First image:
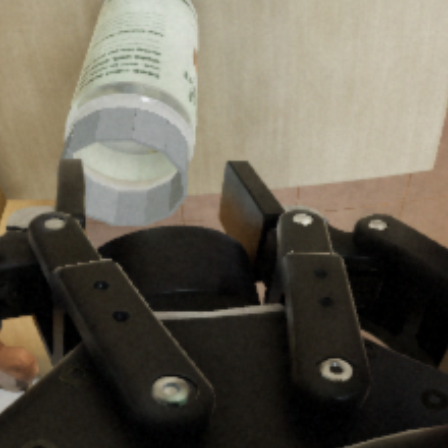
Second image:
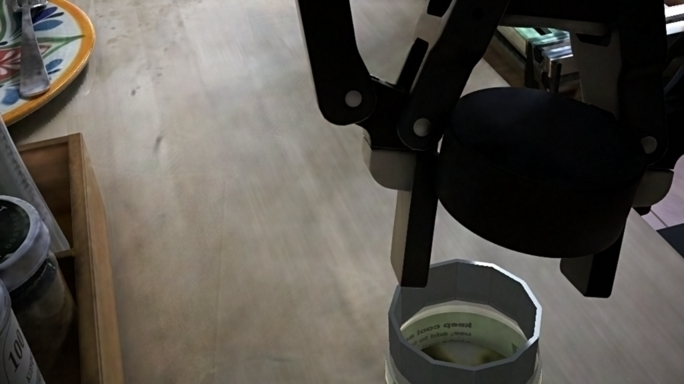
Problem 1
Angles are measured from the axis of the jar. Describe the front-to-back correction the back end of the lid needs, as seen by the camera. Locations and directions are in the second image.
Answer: Leaning toward the camera
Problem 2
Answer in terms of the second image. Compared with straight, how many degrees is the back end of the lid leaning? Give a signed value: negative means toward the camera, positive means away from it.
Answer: +4.2°
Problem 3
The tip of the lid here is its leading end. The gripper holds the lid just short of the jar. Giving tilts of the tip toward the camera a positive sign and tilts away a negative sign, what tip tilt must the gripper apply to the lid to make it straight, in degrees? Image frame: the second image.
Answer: -4.2°
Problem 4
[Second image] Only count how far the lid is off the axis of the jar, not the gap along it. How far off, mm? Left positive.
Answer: -13.8 mm
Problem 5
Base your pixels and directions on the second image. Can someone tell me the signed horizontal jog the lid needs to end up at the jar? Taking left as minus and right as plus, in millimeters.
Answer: -13.8 mm
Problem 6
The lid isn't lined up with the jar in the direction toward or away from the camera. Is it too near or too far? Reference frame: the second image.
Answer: Too far
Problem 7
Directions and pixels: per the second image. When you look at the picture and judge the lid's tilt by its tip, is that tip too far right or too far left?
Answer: The tip is too far left.
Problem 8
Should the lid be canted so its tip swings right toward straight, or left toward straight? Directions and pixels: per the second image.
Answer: Right
